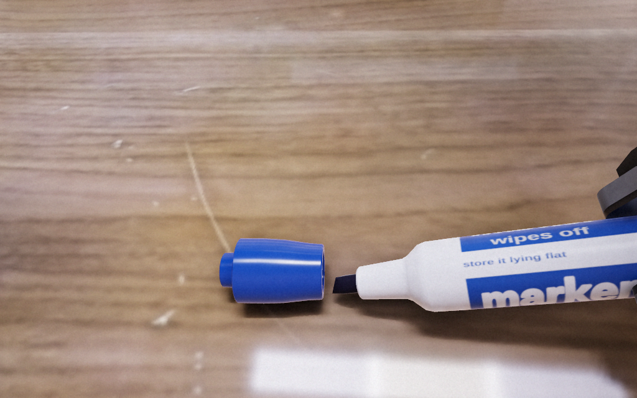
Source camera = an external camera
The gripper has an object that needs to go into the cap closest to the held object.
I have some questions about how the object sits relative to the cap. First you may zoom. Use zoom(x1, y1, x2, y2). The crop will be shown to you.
zoom(290, 220, 450, 380)
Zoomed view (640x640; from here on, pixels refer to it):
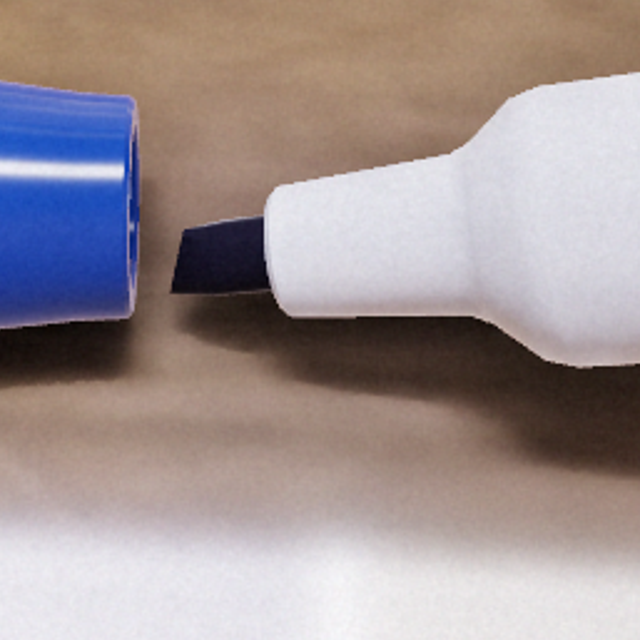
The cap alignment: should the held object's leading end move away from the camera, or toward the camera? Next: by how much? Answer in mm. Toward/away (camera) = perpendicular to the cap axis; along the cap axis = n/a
Can't tell exactly from this view: probably between 6.0 mm toward and 6.0 mm away. I'd look again from closer, or from another side.
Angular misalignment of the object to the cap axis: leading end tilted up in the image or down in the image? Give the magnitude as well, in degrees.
6.5° down
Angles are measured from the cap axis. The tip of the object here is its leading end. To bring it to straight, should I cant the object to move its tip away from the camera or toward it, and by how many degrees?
Tip toward the camera, 16.1°
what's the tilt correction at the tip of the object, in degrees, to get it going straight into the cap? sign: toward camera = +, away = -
+16.1°
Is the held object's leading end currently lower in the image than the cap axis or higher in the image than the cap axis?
Lower
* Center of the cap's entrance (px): (134, 206)
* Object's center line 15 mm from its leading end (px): (374, 254)
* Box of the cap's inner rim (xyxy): [129, 129, 138, 284]
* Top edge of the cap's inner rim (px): (135, 129)
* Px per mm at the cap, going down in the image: 14.5
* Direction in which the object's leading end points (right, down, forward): [-0.94, 0.16, 0.31]
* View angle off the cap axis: 86.8°
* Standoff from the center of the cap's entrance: 2.1 mm
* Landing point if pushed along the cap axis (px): (134, 274)
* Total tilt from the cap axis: 17.3°
